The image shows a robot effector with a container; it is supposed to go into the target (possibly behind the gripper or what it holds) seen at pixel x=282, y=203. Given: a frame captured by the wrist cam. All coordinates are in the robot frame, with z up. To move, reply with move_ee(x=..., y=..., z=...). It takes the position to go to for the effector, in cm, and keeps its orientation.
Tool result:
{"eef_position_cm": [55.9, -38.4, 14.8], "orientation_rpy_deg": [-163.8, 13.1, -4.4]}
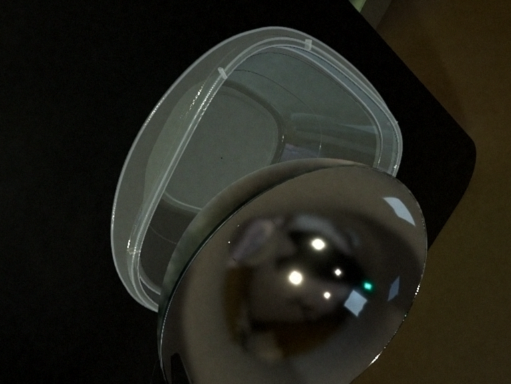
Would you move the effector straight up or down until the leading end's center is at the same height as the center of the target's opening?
move_ee(x=55.9, y=-38.4, z=14.4)
